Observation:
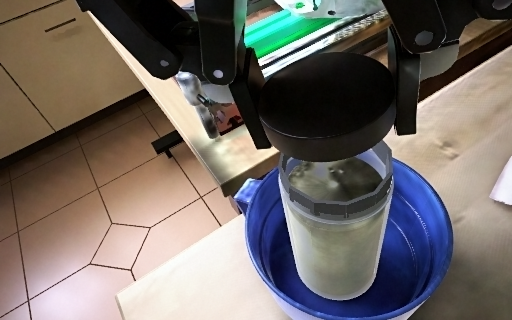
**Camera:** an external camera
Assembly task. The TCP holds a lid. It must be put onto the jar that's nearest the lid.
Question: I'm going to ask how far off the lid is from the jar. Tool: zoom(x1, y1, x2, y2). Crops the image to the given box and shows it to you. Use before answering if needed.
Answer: zoom(210, 30, 450, 270)
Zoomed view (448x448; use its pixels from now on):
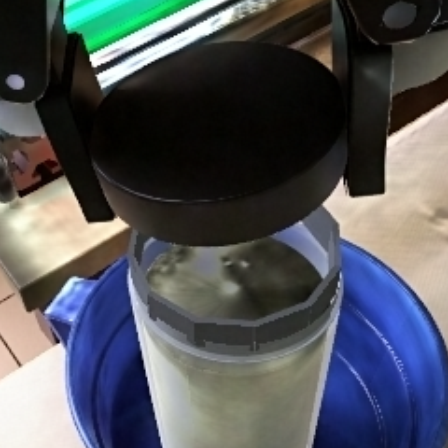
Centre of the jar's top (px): [231, 239]
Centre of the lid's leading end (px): [218, 158]
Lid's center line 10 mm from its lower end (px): [211, 123]
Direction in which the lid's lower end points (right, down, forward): [0.29, 0.63, 0.72]
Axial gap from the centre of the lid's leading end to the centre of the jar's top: 13.3 mm
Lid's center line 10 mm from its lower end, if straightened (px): [217, 122]
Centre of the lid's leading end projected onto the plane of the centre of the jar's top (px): [218, 201]
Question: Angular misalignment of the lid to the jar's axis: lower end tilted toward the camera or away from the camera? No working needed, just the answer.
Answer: Away
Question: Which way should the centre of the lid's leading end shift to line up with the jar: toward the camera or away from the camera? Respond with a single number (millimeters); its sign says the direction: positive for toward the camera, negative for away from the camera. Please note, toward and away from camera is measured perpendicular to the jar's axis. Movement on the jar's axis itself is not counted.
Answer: 11.9
